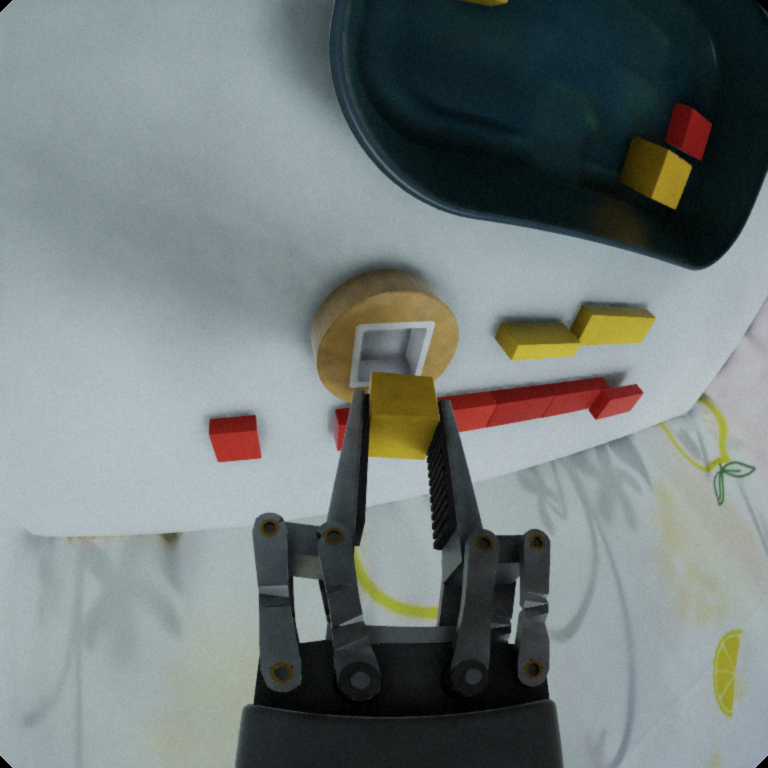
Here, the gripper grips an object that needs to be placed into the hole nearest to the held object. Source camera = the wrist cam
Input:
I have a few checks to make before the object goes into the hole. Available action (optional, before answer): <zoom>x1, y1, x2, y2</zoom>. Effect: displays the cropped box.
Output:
<zoom>280, 280, 490, 490</zoom>
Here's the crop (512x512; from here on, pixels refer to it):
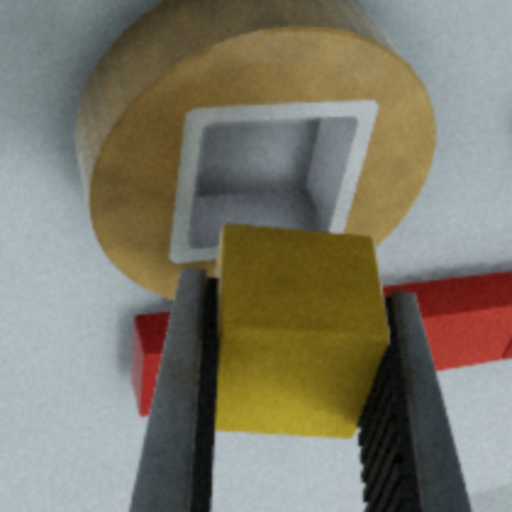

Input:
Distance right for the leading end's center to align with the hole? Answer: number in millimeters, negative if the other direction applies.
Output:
4.6

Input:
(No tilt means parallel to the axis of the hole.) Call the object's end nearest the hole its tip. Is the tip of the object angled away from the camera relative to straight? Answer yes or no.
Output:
yes

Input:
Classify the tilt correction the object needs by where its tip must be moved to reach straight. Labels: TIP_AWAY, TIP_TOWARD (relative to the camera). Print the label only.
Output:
TIP_TOWARD

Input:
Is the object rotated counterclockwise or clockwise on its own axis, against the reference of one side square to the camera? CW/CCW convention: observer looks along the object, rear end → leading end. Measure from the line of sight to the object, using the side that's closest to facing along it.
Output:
Clockwise

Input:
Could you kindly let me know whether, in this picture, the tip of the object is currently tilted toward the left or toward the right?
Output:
The tip is tilted toward the right.

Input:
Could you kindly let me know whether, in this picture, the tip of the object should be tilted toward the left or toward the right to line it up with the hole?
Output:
The tip should be tilted toward the left.

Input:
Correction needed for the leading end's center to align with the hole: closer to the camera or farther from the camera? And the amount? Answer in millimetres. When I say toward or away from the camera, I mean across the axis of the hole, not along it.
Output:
Closer, 9.9 mm

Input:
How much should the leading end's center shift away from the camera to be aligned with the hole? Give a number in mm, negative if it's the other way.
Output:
-9.9

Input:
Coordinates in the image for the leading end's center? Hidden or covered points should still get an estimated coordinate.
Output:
(287, 282)

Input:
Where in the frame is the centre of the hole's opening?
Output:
(270, 184)

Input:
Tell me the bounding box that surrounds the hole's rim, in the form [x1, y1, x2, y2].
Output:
[186, 115, 359, 249]

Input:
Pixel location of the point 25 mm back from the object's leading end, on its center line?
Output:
(292, 381)

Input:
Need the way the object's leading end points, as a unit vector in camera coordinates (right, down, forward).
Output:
[-0.01, -0.68, 0.73]

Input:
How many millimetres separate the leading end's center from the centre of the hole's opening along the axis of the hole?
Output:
17.0 mm

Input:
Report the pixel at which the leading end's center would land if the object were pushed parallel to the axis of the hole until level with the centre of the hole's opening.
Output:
(263, 224)

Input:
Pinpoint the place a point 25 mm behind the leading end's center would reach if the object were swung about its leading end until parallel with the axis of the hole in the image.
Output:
(328, 382)

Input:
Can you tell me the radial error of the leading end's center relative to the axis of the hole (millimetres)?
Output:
10.9 mm
